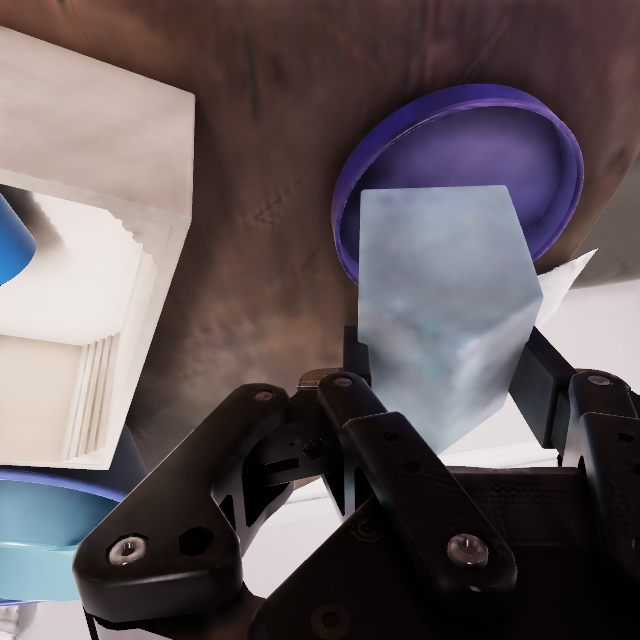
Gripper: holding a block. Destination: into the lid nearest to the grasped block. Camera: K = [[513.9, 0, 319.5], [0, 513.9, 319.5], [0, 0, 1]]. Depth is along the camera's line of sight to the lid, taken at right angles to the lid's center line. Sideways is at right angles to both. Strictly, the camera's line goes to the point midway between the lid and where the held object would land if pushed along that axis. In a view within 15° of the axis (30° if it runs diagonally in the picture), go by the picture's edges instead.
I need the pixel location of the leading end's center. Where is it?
(425, 244)
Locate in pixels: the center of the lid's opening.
(457, 222)
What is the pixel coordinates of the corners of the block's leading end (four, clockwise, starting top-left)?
(360, 187), (506, 183), (479, 293), (358, 294)
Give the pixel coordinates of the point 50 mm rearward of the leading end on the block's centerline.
(443, 348)
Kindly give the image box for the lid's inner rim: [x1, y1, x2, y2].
[340, 106, 580, 304]
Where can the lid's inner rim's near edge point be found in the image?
(418, 127)
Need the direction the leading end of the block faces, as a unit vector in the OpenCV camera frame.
[0.03, -0.73, 0.68]
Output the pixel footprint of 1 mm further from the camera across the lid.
1.9
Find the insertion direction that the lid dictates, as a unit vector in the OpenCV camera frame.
[-0.14, -0.75, 0.64]
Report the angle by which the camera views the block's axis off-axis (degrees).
40 degrees
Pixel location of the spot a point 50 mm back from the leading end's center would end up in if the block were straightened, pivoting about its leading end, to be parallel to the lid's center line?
(469, 351)
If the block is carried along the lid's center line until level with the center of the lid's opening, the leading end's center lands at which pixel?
(420, 232)
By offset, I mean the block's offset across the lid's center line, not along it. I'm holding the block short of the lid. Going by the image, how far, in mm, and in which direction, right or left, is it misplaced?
14.1 mm, left
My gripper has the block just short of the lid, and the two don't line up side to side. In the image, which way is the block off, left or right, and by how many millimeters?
Left, 14.1 mm
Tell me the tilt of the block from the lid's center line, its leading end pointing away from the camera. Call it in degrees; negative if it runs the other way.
+7
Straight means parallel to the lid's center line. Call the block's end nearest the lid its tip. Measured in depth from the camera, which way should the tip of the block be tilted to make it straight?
Toward the camera
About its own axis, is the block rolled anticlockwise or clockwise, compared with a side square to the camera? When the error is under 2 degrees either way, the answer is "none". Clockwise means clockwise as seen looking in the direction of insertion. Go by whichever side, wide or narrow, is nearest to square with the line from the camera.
Clockwise
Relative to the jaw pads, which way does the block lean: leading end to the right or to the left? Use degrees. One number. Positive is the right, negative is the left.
0
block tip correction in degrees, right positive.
-8
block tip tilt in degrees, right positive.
8
